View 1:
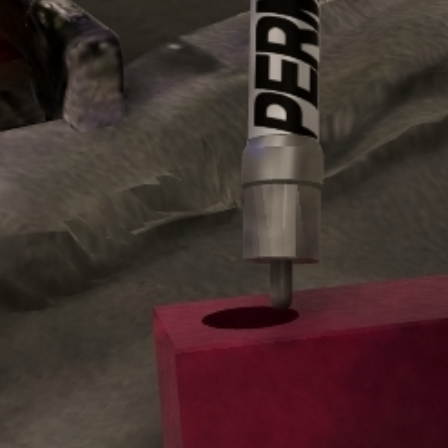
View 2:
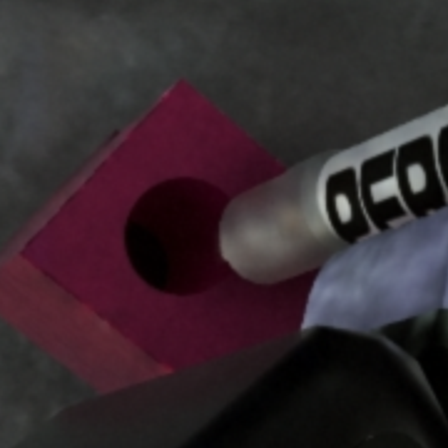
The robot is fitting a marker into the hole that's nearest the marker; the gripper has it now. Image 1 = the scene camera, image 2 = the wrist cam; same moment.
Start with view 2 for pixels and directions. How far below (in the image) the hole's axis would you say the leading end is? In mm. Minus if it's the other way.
3.8

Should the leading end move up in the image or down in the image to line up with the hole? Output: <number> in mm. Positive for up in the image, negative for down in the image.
3.8

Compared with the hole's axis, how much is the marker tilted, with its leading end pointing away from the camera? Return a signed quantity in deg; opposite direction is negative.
-16

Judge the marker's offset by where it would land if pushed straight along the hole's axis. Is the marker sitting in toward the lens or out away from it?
out

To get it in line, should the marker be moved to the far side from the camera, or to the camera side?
To the camera side, 3.8 mm.
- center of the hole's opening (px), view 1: (250, 317)
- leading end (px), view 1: (280, 311)
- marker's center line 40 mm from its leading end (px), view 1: (283, 54)
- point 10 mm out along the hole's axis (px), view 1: (245, 250)
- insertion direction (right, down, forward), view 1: [0.08, 0.99, 0.12]
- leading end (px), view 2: (226, 251)
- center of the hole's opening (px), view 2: (185, 235)
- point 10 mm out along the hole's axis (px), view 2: (210, 223)
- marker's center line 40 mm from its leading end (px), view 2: (442, 163)
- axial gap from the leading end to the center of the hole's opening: 0.0 mm
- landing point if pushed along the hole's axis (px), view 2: (226, 251)
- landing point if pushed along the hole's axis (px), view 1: (280, 311)

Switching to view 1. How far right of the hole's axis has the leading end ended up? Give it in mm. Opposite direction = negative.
4.6

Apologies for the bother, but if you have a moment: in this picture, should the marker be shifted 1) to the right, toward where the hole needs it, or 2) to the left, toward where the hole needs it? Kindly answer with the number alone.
2
